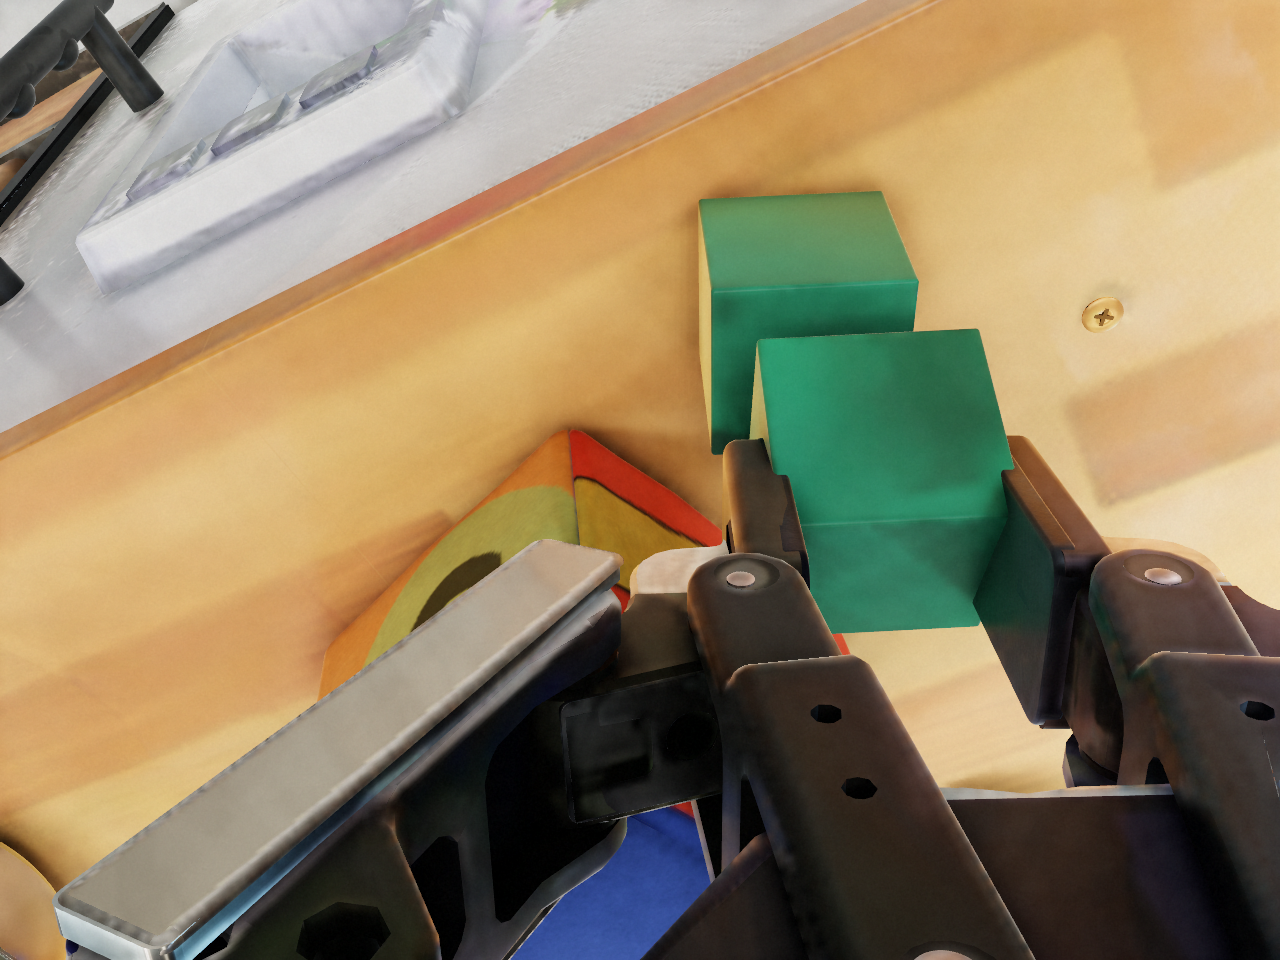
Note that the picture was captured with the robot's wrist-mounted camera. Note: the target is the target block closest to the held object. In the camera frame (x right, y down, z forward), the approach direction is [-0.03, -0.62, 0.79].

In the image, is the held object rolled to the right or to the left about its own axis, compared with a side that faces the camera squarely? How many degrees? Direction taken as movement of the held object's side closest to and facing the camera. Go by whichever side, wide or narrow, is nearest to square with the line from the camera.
Right, 12 deg

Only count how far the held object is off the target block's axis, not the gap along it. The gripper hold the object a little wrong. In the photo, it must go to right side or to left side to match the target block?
Left side

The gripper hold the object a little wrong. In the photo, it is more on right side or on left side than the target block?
Right side

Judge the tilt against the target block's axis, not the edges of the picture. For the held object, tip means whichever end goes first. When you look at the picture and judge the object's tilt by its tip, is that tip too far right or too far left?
The tip is too far right.

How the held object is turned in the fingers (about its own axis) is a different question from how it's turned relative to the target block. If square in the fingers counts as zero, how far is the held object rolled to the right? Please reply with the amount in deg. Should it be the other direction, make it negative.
0

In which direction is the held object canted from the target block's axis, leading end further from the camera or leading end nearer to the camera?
Nearer
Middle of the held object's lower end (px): [855, 399]
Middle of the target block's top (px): [810, 373]
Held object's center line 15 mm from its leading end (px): [871, 488]
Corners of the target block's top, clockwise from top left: [710, 289], [921, 279], [902, 448], [710, 457]
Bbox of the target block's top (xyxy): [710, 279, 921, 457]
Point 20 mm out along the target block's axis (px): [830, 454]
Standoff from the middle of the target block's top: 9.3 mm
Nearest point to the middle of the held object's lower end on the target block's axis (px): [819, 409]
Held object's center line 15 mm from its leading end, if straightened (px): [874, 464]
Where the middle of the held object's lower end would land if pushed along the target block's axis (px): [845, 363]
